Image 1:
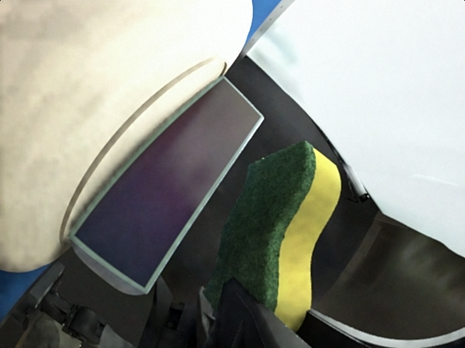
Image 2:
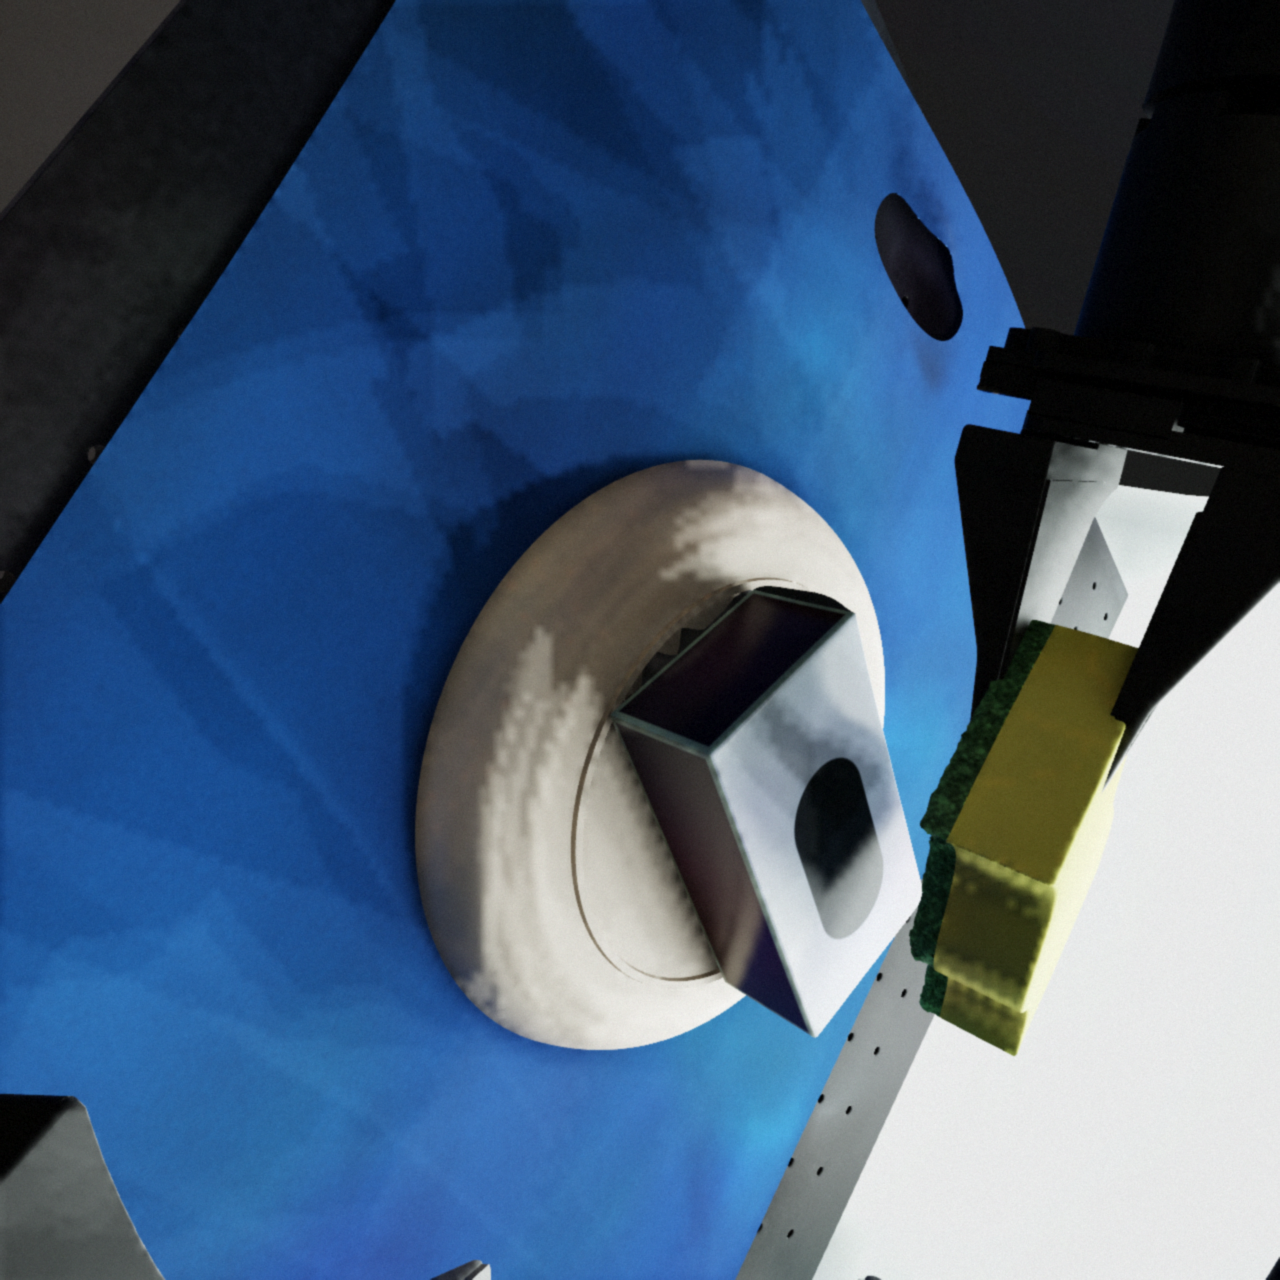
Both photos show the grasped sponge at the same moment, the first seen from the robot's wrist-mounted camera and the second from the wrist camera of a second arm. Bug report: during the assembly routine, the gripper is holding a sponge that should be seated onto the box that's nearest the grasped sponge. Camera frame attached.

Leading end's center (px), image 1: (245, 229)
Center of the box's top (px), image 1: (194, 195)
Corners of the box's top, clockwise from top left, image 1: (217, 149), (265, 117), (148, 297), (132, 267)
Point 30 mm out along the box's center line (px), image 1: (230, 224)
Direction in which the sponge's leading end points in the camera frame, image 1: [-0.85, -0.44, -0.28]
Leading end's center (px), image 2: (965, 821)
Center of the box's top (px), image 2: (835, 838)
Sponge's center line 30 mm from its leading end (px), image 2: (1081, 869)
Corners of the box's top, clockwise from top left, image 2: (709, 755), (859, 610), (927, 898), (815, 1041)
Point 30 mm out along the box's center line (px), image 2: (929, 879)
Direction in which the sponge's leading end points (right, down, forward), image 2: [-0.80, -0.30, 0.51]
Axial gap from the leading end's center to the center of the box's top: 30 mm
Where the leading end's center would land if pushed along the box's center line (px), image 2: (870, 785)
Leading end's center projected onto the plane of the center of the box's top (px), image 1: (204, 196)
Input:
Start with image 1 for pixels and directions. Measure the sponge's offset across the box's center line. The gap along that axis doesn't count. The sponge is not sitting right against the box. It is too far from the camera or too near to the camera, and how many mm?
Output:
Too near to the camera, by 19 mm.
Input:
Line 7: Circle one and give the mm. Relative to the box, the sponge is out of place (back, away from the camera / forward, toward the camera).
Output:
Forward, toward the camera, 19 mm
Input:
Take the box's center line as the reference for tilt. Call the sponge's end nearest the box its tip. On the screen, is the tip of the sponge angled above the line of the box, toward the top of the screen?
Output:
No
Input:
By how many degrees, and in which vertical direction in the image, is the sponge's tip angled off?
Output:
15.1° down
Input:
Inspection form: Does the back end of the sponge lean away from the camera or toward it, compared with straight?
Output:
The back end leans 2.3° toward the camera.
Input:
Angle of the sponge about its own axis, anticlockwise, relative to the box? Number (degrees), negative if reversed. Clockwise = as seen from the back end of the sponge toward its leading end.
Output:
7.3
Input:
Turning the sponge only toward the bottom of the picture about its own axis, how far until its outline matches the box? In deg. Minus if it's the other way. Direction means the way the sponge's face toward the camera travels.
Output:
-7.3
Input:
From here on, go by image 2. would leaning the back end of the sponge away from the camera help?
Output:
no
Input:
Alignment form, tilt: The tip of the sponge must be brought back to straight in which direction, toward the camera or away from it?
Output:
The tip must be brought back 15.2° away from the camera.
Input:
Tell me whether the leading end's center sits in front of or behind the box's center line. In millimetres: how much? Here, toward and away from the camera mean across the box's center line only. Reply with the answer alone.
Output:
Behind, 7 mm
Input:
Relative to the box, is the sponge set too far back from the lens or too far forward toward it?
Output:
Too far back from the lens, 7 mm.
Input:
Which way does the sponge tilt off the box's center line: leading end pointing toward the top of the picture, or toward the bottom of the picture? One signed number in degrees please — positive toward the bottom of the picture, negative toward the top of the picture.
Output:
-1.2
